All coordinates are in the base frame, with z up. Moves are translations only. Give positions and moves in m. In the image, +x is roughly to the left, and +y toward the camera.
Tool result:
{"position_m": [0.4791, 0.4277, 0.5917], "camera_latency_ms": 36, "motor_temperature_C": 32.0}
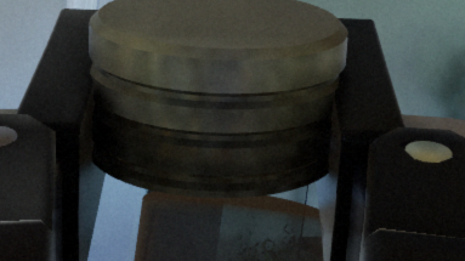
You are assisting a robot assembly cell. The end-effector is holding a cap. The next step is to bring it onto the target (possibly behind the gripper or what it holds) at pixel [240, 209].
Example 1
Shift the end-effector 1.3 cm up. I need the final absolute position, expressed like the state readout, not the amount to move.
[0.4791, 0.4277, 0.6047]
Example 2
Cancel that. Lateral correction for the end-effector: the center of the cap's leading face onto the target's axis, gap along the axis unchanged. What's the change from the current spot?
[-0.0044, -0.0036, 0.0000]
